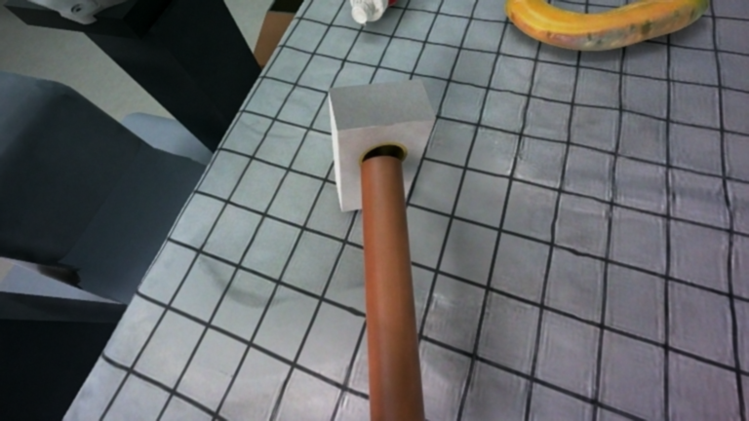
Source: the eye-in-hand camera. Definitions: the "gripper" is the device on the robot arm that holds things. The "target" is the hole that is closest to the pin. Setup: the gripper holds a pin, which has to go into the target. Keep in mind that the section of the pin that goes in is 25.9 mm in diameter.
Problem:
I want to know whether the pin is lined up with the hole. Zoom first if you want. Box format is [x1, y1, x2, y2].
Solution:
[300, 70, 530, 300]
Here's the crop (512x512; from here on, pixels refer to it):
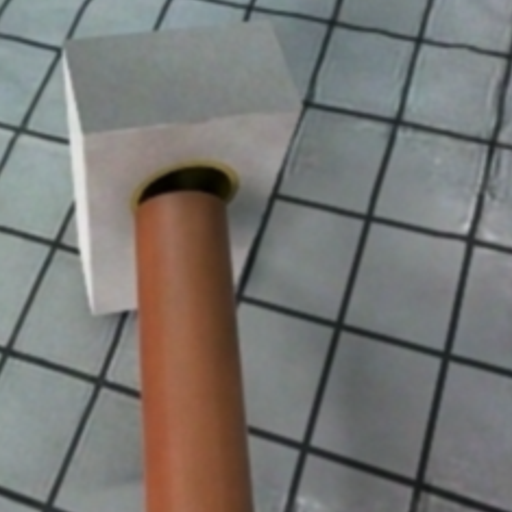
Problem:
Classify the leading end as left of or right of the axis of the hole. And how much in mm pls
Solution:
left, 2 mm
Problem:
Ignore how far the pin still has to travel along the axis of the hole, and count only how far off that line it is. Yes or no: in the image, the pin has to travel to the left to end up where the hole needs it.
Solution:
No
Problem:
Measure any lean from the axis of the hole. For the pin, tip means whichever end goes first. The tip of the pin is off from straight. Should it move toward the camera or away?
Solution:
away
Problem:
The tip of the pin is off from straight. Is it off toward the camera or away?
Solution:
toward
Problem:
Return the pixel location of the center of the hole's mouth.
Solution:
(184,196)
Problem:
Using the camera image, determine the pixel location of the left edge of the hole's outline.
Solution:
(138,209)
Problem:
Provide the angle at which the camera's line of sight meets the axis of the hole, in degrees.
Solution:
57°
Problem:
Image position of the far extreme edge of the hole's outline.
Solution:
(191,220)
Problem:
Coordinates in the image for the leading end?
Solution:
(180,211)
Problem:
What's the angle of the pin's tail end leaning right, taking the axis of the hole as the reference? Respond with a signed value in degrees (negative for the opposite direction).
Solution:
-10
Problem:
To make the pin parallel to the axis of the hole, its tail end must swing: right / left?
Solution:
right
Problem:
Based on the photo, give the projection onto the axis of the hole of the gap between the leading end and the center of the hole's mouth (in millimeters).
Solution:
3 mm
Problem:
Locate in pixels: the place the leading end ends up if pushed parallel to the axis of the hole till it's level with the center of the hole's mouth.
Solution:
(177,201)
